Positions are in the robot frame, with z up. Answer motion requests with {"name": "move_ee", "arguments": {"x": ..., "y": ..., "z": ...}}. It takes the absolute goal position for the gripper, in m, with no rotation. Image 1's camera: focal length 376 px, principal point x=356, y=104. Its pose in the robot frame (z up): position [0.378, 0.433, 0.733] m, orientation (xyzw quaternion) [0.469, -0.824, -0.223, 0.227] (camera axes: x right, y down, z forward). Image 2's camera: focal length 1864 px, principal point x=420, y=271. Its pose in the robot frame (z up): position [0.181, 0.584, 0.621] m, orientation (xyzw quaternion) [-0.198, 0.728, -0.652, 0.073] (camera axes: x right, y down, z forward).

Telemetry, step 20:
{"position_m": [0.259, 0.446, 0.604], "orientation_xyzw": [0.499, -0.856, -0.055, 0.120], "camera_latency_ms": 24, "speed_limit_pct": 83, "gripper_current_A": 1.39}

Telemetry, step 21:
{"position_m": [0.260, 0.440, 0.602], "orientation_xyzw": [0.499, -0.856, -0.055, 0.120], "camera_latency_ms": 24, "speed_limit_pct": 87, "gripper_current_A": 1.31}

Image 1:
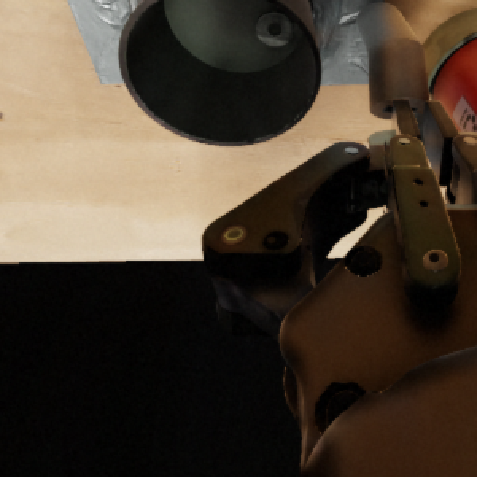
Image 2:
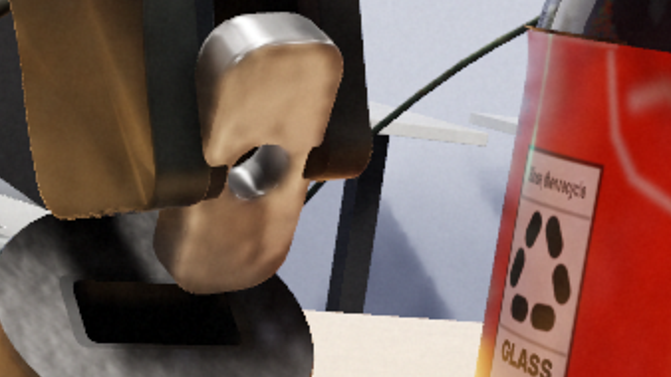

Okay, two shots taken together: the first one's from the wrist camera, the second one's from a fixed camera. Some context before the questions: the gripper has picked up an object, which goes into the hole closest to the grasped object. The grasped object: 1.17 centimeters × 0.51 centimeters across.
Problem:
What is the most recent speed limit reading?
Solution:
87%
